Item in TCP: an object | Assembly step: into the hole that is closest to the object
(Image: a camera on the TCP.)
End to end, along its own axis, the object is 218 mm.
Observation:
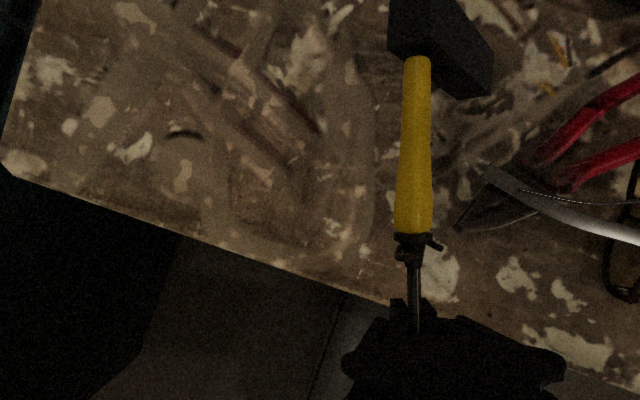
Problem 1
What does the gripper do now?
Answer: Tilt the object's tail end 3 deg to the left and 4 deg nearer to the camera, pivoting on its leading end. Then push it straight in.
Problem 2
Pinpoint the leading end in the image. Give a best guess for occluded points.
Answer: [417, 59]
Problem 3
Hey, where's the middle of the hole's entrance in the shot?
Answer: [418, 52]
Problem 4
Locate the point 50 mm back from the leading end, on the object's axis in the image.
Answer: [415, 152]
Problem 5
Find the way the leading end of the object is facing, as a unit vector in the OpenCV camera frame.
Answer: [0.00, -1.00, -0.07]
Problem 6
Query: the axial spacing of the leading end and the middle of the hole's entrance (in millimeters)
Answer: 4.1 mm
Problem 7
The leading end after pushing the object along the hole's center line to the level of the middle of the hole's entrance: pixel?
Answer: [418, 52]
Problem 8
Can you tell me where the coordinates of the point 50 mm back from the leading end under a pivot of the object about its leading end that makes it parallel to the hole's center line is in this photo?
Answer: [410, 151]
